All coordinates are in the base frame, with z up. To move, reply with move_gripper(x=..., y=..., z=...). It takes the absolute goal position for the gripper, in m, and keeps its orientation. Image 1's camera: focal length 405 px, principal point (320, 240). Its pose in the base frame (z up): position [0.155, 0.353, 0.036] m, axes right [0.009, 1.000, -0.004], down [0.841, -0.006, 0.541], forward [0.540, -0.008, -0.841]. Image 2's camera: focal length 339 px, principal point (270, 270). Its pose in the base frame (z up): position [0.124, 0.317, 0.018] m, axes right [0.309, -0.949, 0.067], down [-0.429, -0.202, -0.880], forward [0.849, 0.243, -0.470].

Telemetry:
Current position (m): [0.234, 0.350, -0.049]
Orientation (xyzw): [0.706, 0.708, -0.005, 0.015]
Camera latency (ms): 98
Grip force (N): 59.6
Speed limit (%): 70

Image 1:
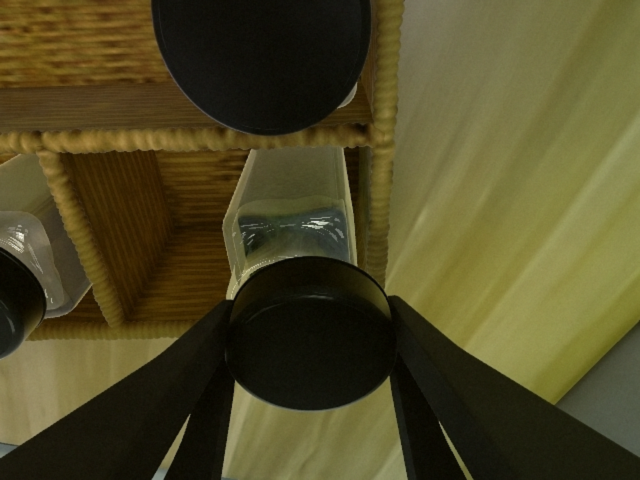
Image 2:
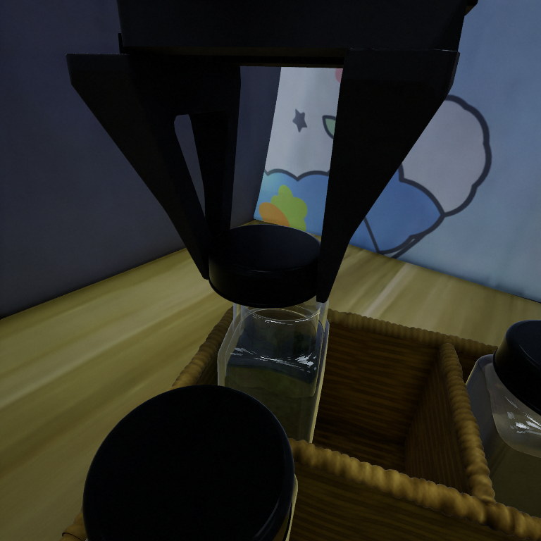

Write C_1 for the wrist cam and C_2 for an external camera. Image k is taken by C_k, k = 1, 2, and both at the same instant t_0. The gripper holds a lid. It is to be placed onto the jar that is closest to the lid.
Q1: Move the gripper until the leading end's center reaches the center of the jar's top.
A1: move_gripper(x=0.236, y=0.344, z=-0.057)
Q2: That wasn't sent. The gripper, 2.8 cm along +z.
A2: move_gripper(x=0.234, y=0.350, z=-0.021)
